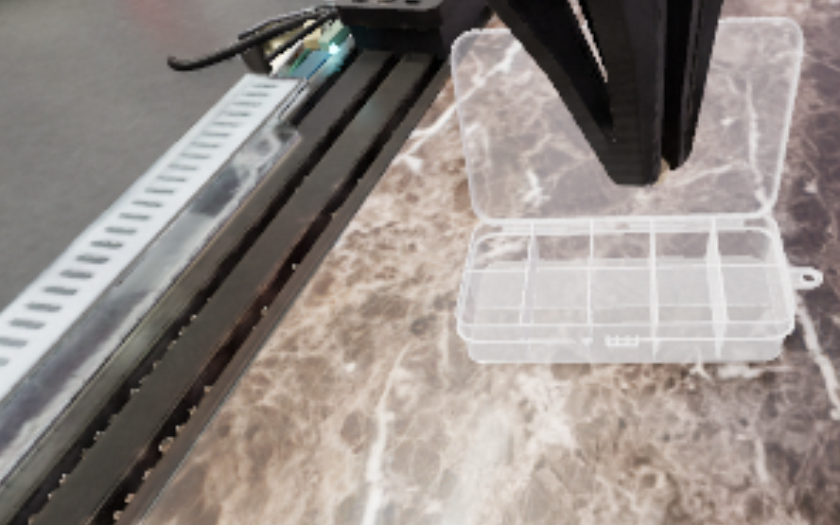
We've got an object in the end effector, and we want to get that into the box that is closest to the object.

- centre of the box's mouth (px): [622, 294]
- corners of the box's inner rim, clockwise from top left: [591, 268], [653, 267], [656, 323], [589, 324]
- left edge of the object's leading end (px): [627, 179]
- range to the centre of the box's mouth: 22.0 cm
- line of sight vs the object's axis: 59 deg
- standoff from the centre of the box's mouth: 48 mm
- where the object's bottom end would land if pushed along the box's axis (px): [640, 308]

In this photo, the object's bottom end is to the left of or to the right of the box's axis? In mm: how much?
7 mm right

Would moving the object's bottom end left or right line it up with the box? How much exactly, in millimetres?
7 mm left

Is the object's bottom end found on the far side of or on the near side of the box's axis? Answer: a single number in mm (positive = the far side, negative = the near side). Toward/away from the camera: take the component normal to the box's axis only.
-7

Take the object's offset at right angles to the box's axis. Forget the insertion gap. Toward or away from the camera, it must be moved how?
Away from the camera
